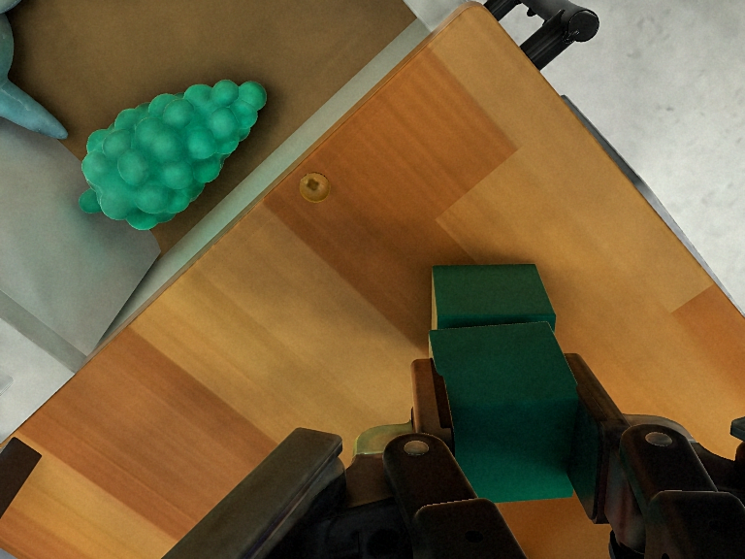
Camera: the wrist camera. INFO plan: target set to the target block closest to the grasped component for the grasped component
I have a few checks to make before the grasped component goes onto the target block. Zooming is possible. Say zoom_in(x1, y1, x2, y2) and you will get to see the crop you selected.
zoom_in(370, 250, 590, 470)
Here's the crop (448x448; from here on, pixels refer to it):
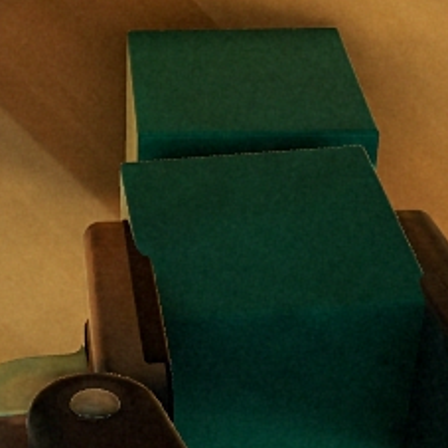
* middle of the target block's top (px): (252, 233)
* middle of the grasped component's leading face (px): (238, 250)
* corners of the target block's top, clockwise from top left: (138, 132), (381, 132), (359, 328), (133, 327)
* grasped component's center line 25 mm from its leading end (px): (281, 391)
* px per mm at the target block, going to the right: 8.0
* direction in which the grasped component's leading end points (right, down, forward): [-0.04, -0.49, 0.87]
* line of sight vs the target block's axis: 35 deg
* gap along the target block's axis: 4 mm
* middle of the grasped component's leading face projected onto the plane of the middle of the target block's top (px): (235, 234)
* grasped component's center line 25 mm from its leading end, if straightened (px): (265, 383)
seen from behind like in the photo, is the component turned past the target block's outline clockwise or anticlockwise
anticlockwise
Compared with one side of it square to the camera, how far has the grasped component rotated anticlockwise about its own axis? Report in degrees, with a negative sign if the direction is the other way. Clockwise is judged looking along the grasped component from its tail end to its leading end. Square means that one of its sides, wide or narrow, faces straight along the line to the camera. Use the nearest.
-15
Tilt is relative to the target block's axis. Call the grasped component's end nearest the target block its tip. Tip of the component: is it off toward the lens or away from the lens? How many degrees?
Toward the lens, 3°
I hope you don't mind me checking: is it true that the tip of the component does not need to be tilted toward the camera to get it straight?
Yes
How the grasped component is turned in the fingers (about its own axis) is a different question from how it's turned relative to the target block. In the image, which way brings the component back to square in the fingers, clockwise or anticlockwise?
clockwise
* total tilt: 5 deg
